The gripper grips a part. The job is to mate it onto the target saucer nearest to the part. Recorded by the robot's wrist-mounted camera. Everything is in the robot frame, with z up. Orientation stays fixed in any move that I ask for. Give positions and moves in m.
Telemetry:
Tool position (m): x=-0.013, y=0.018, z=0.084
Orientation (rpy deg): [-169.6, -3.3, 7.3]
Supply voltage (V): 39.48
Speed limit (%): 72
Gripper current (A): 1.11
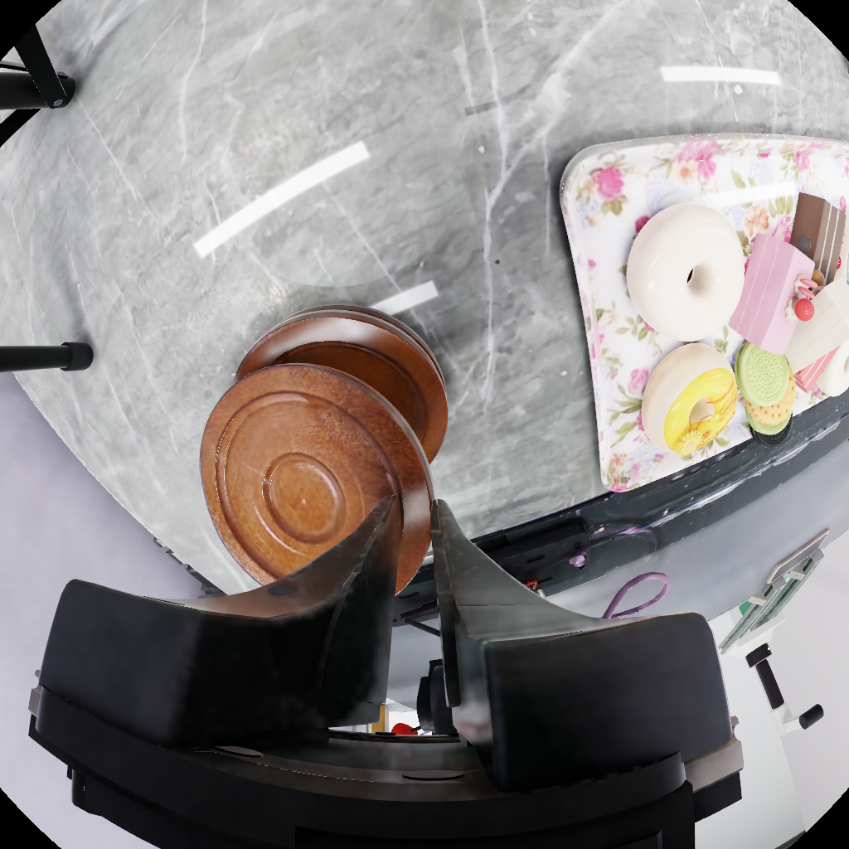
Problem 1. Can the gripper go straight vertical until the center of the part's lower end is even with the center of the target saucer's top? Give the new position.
x=-0.013, y=0.018, z=0.043
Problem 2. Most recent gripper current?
1.11 A
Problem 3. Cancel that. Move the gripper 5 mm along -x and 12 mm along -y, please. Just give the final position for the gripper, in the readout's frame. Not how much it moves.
x=-0.018, y=0.006, z=0.084
